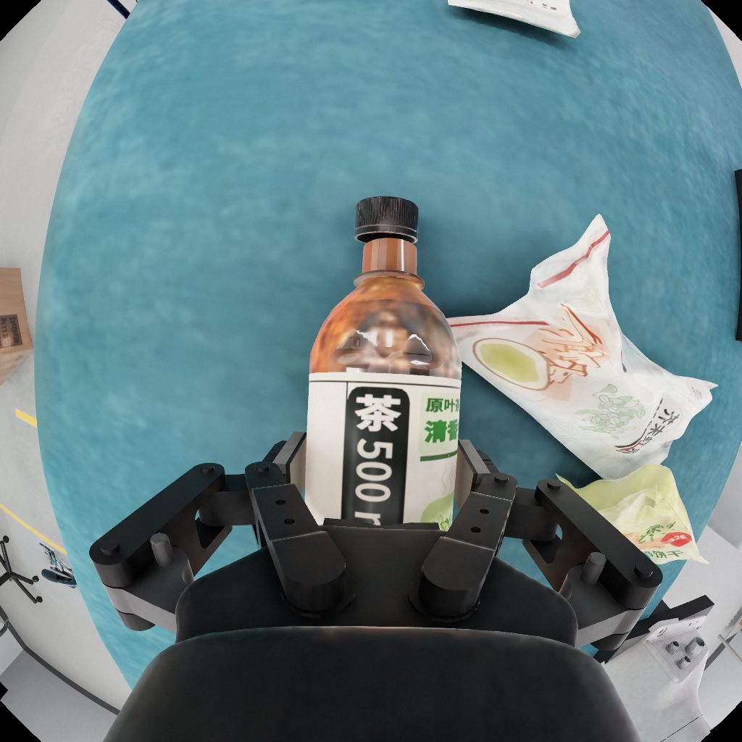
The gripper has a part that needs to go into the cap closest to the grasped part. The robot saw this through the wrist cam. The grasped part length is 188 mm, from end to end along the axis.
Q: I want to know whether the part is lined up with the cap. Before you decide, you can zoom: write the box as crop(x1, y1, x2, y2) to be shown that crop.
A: crop(320, 190, 560, 430)
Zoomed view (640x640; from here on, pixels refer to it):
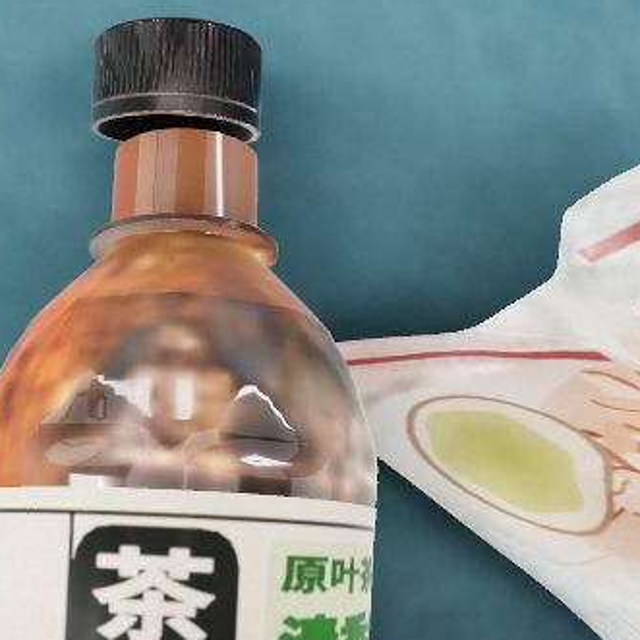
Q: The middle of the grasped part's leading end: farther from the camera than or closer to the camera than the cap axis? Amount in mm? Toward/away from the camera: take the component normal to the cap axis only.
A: 0.5 mm farther
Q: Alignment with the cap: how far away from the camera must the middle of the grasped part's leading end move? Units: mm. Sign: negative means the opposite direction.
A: -0.5
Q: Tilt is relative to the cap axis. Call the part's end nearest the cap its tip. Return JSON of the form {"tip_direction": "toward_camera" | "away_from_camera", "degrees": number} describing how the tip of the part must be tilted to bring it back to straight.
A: {"tip_direction": "toward_camera", "degrees": 14}
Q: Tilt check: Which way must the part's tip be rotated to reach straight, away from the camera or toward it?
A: The tip must be rotated 14° toward the camera.
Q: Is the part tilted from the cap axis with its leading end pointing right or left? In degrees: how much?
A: 0°
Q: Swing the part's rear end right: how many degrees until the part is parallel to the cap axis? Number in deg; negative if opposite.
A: 0
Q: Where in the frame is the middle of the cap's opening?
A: (175, 132)
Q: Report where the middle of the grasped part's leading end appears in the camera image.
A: (186, 159)
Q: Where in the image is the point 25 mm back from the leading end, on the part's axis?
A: (181, 293)
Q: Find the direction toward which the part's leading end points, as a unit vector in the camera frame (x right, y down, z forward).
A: [0.05, -1.00, 0.07]
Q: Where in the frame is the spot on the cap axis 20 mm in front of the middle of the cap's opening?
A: (170, 243)
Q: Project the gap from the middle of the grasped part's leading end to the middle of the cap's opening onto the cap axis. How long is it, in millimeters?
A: 4.8 mm
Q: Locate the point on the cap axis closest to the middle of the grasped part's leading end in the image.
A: (174, 158)
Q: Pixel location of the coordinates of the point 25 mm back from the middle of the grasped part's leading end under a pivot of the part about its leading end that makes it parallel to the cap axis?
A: (180, 299)
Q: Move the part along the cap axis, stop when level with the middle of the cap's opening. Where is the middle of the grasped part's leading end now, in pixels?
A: (187, 133)
